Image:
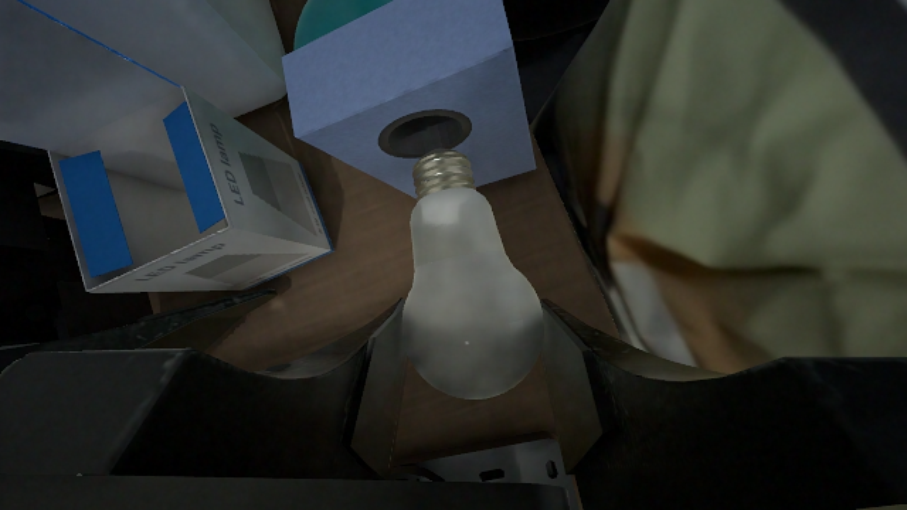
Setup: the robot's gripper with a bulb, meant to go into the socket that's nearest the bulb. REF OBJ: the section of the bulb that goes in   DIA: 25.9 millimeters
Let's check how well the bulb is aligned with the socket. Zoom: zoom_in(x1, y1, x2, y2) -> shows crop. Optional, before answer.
zoom_in(250, 60, 630, 440)
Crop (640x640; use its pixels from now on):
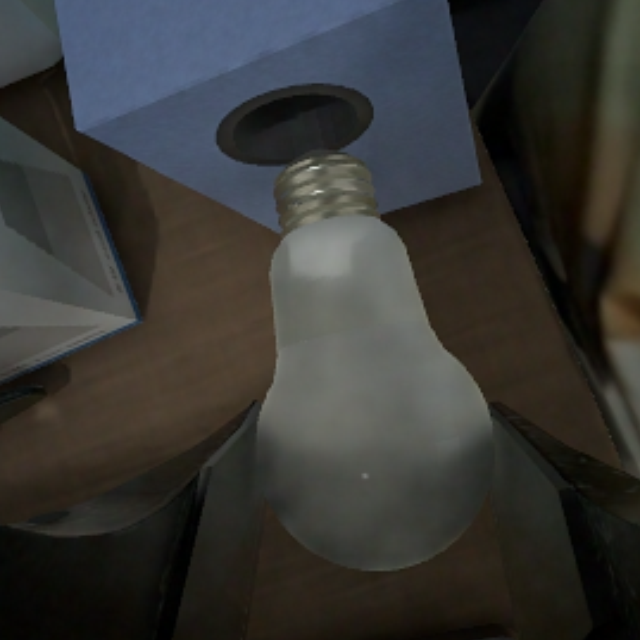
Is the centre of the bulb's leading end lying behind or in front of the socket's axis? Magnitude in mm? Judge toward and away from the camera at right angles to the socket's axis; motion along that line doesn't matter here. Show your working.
Leading end at (316, 156), socket at (295, 130)
Gap along the axis ≈ 1.9 mm
Pushed straight in, it lands at (315, 149)
Its miss has a component of 23.0 px away from the viewer
Scale that way ≈ 1.81 px/mm
Offset = 23.0 / 1.81 = 12.7 mm
So: 12.7 mm behind
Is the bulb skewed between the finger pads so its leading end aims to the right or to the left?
left
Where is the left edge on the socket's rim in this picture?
(233, 143)
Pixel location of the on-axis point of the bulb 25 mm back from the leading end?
(334, 247)
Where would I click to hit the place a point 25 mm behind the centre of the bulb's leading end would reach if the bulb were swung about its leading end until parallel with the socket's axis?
(336, 247)
